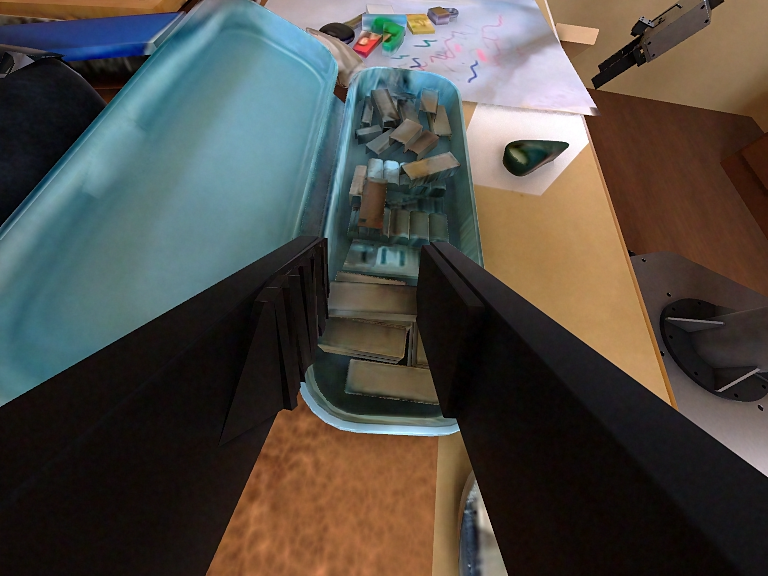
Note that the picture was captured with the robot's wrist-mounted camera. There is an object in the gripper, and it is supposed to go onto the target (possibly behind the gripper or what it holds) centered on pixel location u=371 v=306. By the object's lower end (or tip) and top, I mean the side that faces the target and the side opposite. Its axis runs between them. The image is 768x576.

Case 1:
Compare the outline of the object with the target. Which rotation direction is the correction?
Clockwise
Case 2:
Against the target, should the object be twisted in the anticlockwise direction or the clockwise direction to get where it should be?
clockwise
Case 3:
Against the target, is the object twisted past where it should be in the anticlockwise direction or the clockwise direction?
anticlockwise
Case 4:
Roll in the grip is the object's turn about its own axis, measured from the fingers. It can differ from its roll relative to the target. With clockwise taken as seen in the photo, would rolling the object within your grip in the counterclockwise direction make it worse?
No
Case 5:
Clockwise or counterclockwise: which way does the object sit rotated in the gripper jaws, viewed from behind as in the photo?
Clockwise
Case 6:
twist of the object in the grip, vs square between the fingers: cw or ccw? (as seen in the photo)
cw
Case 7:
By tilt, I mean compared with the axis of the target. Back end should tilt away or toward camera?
toward
